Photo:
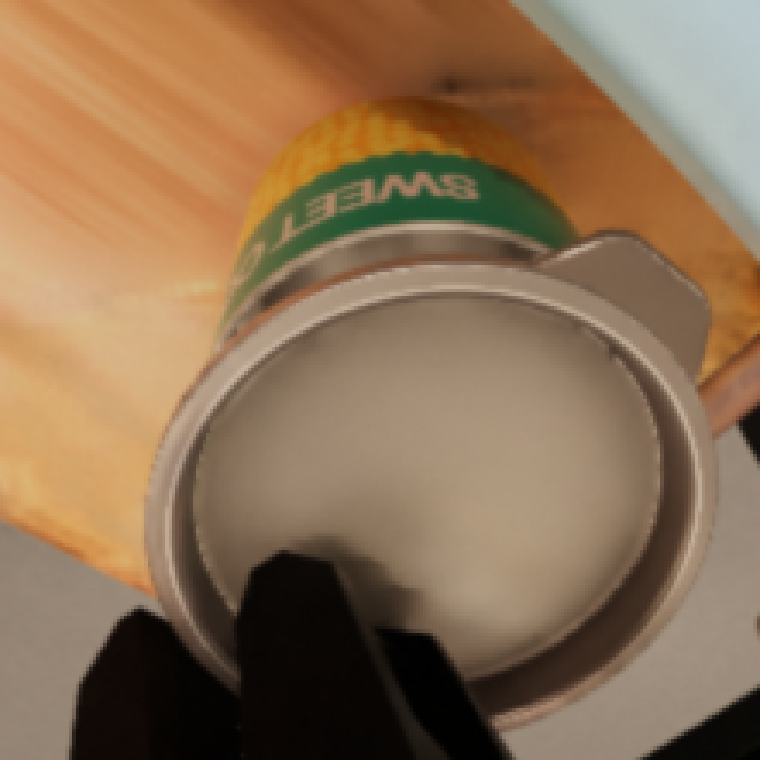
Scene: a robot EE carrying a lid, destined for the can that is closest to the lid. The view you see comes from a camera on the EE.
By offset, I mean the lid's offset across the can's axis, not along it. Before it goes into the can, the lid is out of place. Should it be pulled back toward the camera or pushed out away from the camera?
Pushed out
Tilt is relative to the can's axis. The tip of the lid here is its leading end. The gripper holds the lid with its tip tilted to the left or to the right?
The tip is tilted to the left.
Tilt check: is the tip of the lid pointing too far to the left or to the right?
left
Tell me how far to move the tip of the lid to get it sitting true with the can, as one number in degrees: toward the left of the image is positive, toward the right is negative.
-4°
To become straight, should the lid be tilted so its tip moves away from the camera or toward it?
It should be tilted so its tip moves toward the camera.
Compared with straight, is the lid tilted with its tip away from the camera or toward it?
It's tilted with its tip away from the camera.
